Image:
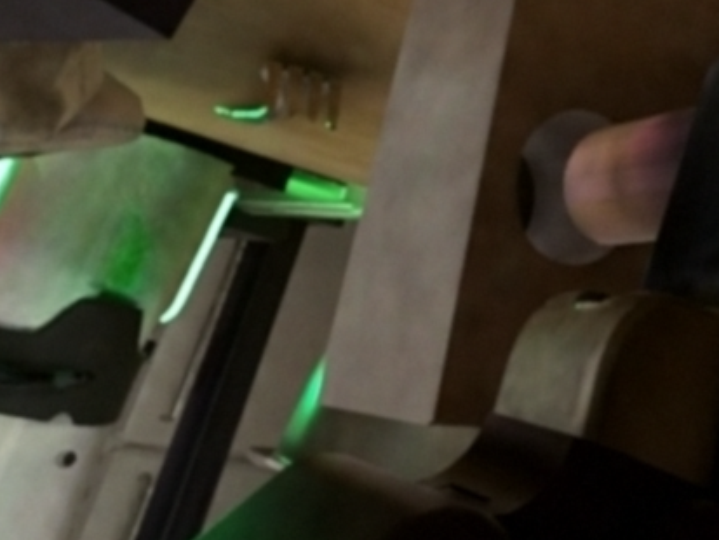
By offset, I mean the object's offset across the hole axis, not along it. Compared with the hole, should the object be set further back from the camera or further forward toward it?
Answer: Further back
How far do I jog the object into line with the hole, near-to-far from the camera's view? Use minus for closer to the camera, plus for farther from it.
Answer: +2.2 mm
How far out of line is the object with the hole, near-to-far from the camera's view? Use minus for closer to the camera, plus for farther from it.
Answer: -2.2 mm
